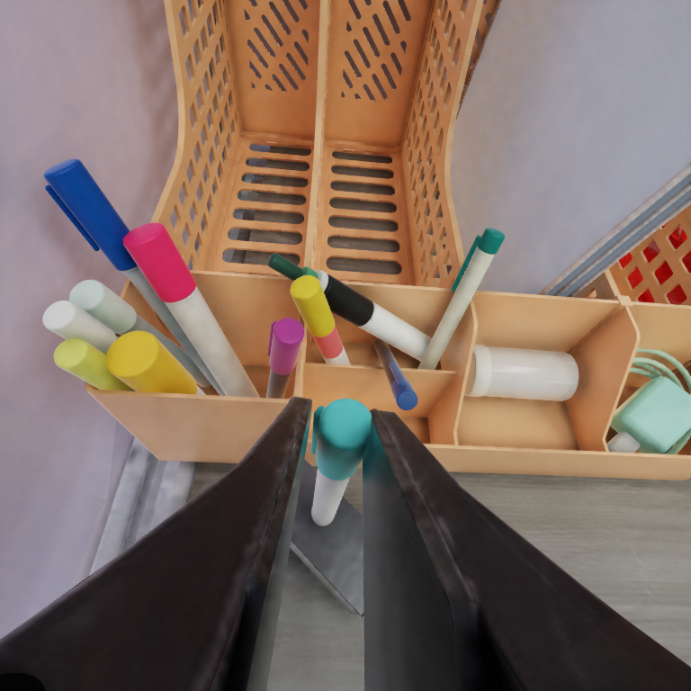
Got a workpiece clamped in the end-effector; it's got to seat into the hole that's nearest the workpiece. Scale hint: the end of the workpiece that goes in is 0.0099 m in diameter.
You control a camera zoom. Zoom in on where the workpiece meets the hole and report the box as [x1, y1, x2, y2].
[270, 450, 370, 550]
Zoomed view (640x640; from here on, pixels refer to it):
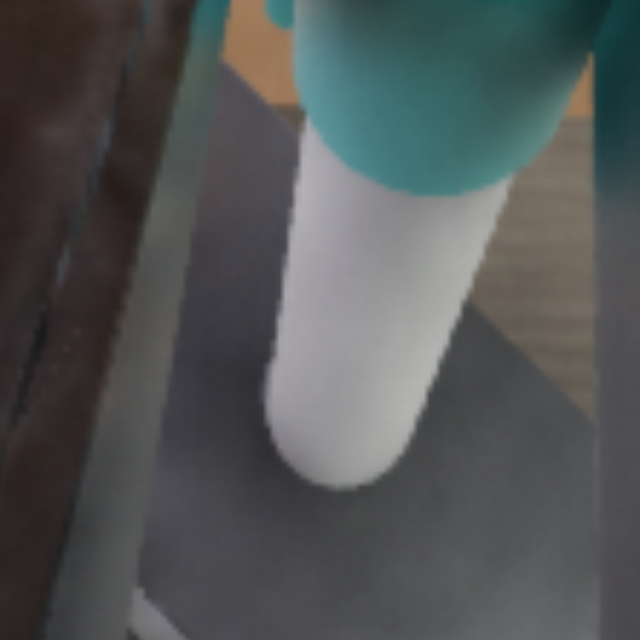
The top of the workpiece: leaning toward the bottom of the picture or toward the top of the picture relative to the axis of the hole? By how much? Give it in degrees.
Up, 1°
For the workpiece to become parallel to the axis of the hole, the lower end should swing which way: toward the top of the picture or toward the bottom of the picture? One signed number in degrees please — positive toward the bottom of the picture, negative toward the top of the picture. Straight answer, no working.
-1
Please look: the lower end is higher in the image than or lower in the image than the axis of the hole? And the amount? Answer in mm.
Lower, 2 mm
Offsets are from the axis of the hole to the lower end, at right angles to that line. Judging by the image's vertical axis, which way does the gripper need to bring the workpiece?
Up
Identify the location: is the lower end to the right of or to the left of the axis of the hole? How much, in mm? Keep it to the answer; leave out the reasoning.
0 mm
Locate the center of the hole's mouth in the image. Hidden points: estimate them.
[345, 389]
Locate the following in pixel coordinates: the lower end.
[340, 411]
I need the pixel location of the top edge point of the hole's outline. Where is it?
[347, 303]
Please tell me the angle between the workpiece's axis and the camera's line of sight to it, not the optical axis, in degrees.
10°
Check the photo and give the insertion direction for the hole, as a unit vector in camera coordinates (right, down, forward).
[-0.09, 0.53, 0.84]
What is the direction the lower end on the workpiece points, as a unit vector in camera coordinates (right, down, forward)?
[-0.10, 0.54, 0.84]
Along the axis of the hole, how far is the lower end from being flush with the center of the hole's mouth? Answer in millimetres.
Hard to tell when looking along the axis: about 0 to 15 mm. A side view would settle it.
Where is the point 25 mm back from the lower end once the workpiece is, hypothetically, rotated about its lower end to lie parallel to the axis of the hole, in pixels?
[358, 339]
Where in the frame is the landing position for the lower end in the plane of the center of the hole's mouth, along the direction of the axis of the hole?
[339, 414]
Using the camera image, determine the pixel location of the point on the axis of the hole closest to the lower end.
[346, 385]
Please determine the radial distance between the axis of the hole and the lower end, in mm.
2 mm
